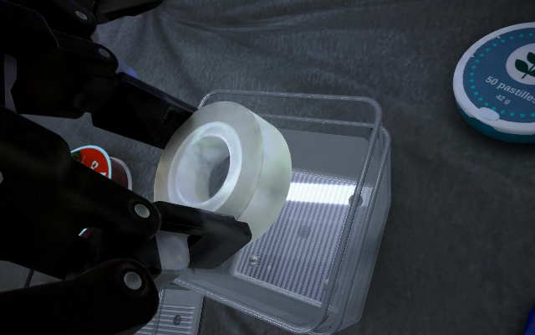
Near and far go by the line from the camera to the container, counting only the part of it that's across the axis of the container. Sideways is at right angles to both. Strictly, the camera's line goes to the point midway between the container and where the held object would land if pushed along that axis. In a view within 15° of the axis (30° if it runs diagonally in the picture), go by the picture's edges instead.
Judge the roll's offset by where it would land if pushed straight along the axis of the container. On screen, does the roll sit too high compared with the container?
No
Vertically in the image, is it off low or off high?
Low
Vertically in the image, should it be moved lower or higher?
Higher
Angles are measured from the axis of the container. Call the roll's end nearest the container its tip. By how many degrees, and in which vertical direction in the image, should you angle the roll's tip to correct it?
11° down
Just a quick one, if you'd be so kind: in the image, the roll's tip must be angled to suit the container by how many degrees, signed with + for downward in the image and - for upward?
+11°
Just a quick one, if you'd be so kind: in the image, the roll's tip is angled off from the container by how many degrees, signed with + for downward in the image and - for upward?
-11°
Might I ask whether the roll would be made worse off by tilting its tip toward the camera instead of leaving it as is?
Yes
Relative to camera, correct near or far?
Far
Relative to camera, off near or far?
Near
